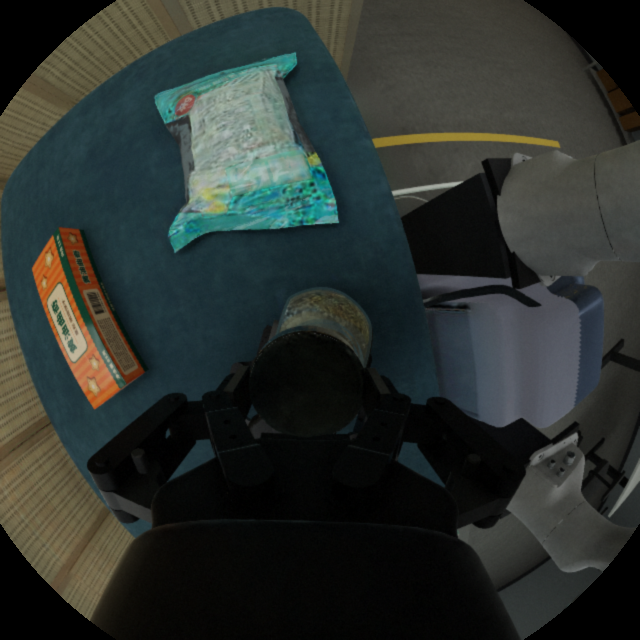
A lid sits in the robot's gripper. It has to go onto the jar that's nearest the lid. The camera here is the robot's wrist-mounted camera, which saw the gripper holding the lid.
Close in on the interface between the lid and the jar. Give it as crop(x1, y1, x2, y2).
crop(200, 270, 390, 460)
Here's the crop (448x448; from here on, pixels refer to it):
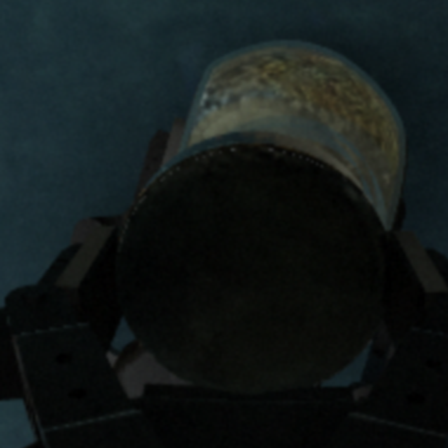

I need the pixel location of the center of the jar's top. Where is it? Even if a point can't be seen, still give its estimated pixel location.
[283, 228]

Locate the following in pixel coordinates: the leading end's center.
[254, 256]

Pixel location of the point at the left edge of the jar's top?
[179, 230]

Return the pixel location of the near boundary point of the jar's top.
[281, 125]

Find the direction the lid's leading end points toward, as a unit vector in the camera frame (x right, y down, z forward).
[-0.03, -0.14, 0.99]

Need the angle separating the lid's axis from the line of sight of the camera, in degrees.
21 deg

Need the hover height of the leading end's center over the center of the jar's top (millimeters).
22.7 mm

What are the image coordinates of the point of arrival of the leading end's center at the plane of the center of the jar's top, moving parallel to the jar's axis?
[255, 226]

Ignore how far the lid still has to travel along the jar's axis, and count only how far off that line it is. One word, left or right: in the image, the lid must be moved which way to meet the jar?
right

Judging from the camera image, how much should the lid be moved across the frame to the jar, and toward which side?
8.3 mm toward the right

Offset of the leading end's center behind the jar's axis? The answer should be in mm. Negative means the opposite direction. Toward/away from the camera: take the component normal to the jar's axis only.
-0.8

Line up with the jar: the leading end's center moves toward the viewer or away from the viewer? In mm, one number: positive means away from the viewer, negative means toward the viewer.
0.8
